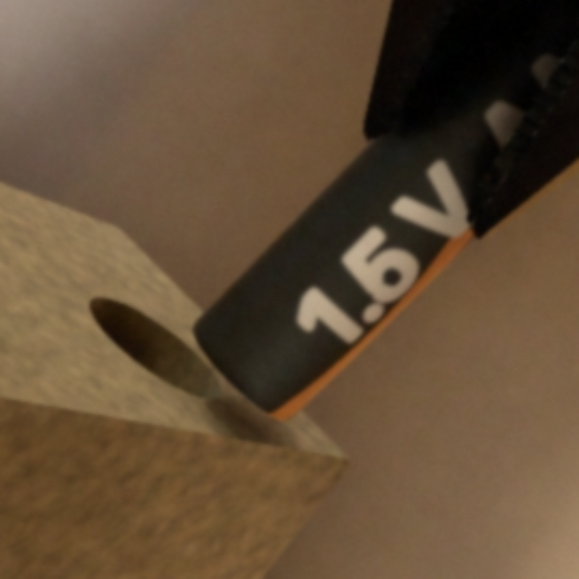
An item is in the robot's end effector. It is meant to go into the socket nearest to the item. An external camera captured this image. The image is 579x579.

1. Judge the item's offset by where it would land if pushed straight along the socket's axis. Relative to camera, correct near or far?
Far
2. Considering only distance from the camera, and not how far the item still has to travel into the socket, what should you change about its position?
Move it farther from the camera
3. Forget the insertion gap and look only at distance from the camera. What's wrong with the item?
Too close to the camera.
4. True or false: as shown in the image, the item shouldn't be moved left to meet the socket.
False
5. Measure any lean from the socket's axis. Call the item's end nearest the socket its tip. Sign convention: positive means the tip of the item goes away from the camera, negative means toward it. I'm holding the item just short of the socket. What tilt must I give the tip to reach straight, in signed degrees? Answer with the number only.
4
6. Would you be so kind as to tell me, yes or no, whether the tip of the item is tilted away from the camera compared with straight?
No
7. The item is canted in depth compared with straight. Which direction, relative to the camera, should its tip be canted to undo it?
Away from the camera
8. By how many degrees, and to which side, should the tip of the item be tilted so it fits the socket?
8° to the right
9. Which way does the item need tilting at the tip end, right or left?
Right
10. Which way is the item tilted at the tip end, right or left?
Left
